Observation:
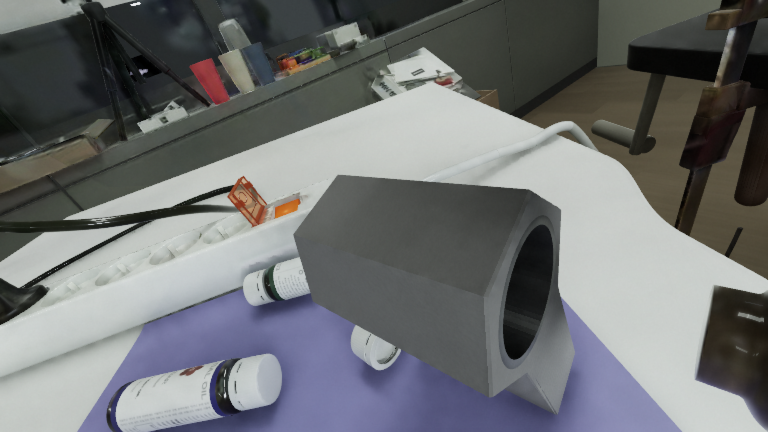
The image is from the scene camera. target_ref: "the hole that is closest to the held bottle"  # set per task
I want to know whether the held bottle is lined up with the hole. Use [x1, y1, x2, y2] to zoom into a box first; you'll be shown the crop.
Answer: [398, 62, 768, 432]
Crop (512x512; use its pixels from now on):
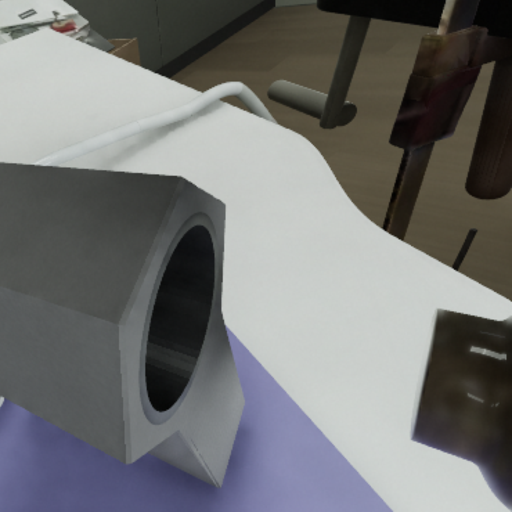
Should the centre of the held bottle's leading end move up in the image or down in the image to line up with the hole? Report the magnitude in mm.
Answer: 1.4 mm down
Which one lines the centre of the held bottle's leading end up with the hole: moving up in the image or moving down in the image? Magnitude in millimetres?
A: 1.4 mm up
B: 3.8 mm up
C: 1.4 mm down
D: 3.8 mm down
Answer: C
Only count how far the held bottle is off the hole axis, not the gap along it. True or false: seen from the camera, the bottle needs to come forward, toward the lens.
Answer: True
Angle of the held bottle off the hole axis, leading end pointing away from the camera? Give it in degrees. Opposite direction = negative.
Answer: 1.5
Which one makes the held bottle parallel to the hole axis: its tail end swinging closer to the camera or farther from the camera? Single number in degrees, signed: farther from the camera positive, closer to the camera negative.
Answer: 1.5
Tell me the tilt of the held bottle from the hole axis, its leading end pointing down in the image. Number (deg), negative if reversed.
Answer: -0.9
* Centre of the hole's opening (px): (184, 317)
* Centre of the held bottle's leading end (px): (423, 373)
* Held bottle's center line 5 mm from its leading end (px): (486, 390)
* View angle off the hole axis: 74.7°
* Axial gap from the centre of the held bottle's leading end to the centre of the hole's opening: 26.3 mm
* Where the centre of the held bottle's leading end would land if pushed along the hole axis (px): (193, 310)
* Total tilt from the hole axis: 1.8°
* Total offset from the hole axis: 3.7 mm
